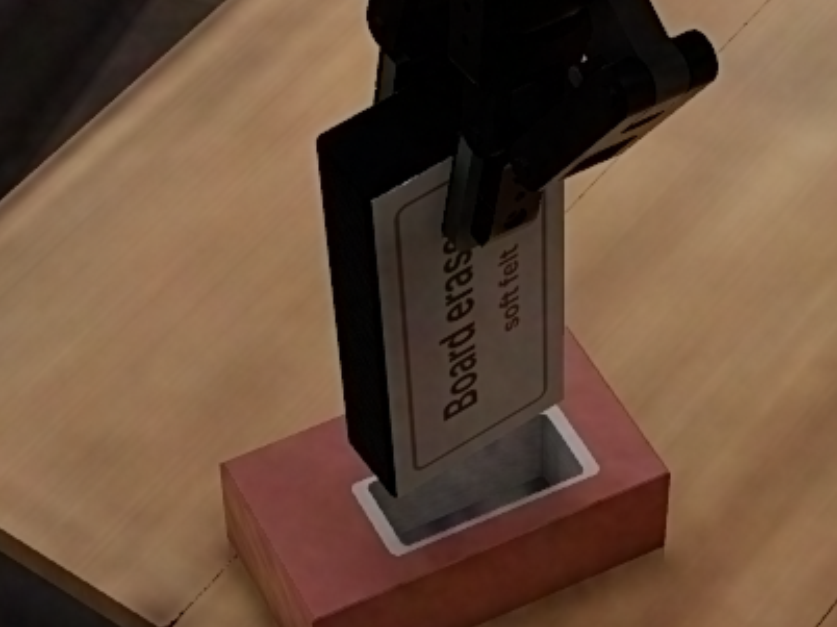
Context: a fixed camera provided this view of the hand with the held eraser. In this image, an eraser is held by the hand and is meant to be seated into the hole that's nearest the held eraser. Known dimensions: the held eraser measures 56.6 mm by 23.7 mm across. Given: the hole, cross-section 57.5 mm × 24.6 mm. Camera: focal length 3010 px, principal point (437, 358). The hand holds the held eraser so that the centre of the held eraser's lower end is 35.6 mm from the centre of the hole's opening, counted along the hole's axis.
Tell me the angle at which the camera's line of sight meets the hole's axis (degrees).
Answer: 37

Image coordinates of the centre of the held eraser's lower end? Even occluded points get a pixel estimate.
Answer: (457, 421)

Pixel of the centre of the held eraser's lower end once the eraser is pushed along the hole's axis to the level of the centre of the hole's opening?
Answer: (457, 500)

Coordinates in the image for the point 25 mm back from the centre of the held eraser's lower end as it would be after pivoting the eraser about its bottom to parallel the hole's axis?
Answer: (456, 362)

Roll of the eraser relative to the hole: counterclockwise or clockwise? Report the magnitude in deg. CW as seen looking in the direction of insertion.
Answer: 7 degrees counterclockwise

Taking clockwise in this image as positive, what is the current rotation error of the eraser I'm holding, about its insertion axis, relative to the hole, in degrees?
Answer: -7°

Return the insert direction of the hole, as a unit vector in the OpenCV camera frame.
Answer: [0.01, 0.64, 0.77]

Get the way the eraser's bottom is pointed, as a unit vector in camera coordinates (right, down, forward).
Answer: [0.03, 0.56, 0.83]

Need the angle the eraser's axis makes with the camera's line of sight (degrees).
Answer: 33

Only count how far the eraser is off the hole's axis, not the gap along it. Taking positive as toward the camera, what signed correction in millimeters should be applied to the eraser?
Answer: -7.7 mm

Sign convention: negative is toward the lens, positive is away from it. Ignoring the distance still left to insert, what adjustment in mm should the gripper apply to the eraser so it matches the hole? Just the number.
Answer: 7.7

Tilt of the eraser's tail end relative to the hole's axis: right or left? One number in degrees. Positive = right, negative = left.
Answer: -1

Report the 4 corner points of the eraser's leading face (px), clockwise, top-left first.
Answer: (346, 442), (517, 342), (566, 400), (395, 503)

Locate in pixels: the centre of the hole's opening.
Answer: (475, 478)

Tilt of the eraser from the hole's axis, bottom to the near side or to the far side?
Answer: far side

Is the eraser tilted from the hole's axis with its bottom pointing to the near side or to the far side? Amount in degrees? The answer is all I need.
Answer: 6 degrees to the far side

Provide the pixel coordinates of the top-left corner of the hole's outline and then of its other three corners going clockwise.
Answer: (365, 484), (545, 411), (586, 472), (404, 547)

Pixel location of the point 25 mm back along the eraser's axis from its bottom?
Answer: (454, 370)
